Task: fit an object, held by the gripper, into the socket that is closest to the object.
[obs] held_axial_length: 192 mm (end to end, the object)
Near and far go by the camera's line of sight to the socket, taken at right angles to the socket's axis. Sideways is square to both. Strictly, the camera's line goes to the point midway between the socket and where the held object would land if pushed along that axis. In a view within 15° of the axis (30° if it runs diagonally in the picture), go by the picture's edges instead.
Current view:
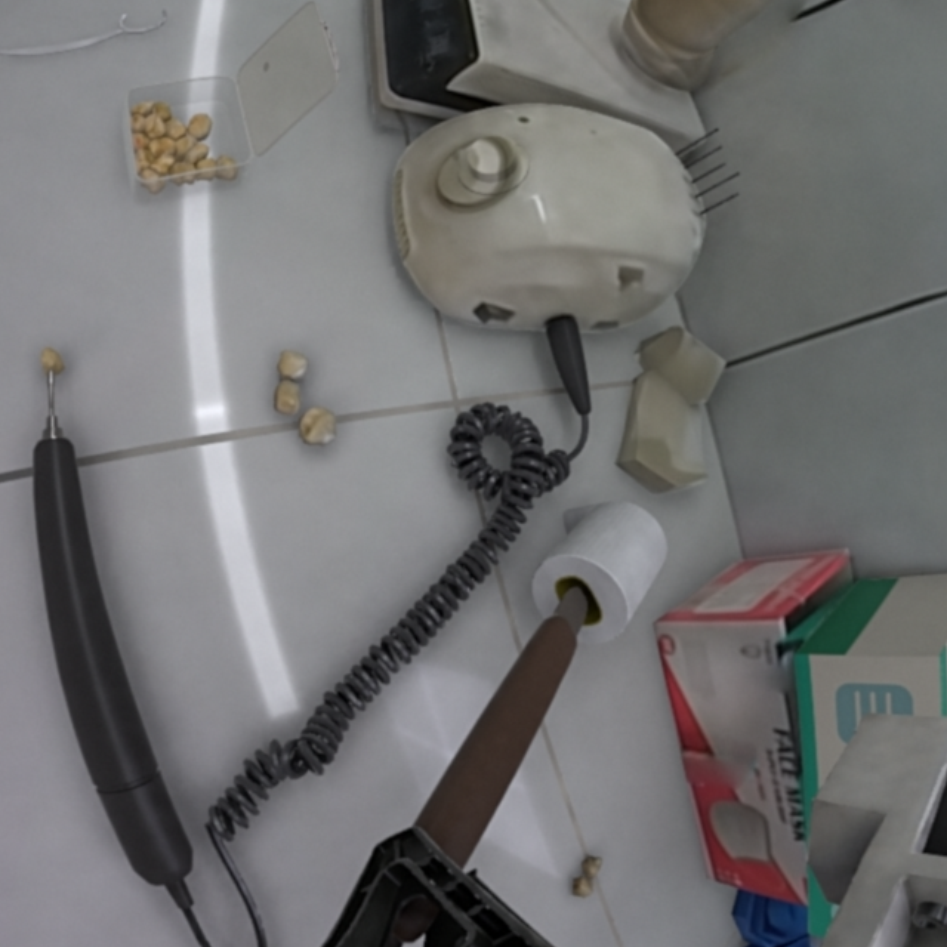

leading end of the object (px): (582,594)
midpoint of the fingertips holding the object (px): (429,864)
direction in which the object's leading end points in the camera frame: [0.27, -0.37, 0.89]
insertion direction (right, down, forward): [0.37, -0.34, 0.86]
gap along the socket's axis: 2.3 mm
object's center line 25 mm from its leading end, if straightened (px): (554,629)
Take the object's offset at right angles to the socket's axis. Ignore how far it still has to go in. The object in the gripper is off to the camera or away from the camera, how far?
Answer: To the camera, 6.3 mm.
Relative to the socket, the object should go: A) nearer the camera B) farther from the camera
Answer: B
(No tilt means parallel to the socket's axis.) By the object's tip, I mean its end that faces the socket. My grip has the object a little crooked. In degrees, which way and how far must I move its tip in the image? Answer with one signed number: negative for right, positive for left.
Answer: -5°
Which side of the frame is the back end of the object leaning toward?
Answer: Right
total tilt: 6°
